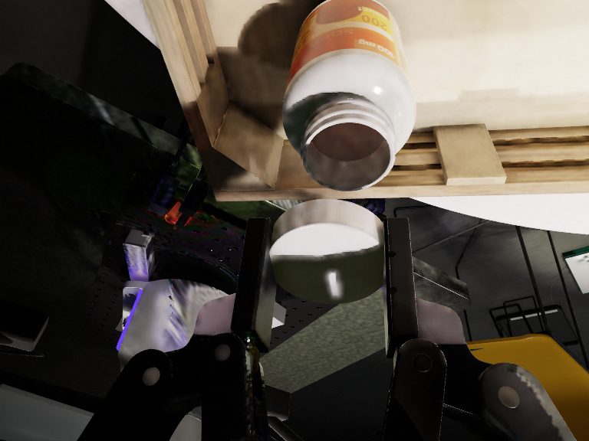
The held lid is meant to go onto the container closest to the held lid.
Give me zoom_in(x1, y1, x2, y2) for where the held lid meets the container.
zoom_in(190, 60, 460, 330)
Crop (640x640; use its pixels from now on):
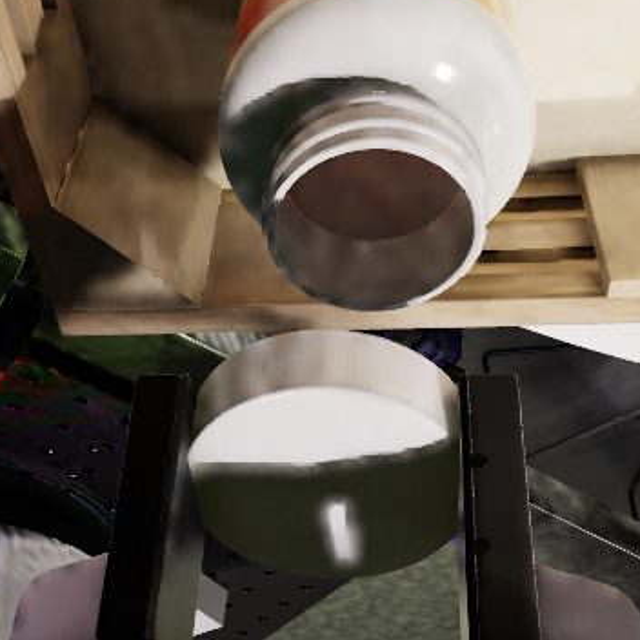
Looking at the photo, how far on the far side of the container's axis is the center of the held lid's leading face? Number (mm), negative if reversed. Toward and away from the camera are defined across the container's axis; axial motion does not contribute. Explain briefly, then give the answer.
Leading end at (329, 434), container at (374, 234)
Gap along the axis ≈ 34.3 mm
Pushed straight on, it lands at (336, 277)
Its miss has a component of 43.0 px further from the camera
Scale that way ≈ 4.7 px/mm
Offset = 43.0 / 4.7 = 9.1 mm
Final answer: 9.1
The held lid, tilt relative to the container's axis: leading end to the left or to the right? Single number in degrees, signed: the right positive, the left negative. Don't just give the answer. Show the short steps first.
Leading end at (329, 434)
10 mm back along its center line: (326, 487)
If it were straight, that would be at (327, 490)
The difference has a component of 1.3 px to the left
At about 7.34 px/mm, that's 1.3 / 7.34 = 0.2 mm
Its rear end leans asin(0.2 / 10) = 1° that way, so its leading end points to the right
Final answer: 1
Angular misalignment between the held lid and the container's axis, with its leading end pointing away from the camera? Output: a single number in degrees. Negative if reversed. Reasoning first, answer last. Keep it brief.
Leading end at (329, 434)
10 mm back along its center line: (326, 487)
If it were straight, that would be at (327, 490)
The difference has a component of 3.4 px nearer to the camera
At about 4.34 px/mm, that's 3.4 / 4.34 = 0.8 mm
Its rear end leans asin(0.8 / 10) = 5° that way, so its leading end points further from the camera
Final answer: 5
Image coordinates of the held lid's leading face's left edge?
(193, 429)
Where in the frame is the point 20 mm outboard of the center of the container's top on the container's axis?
(374, 320)
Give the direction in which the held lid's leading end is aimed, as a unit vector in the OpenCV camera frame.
[0.11, -0.68, 0.73]
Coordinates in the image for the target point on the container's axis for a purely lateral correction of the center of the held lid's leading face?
(374, 393)
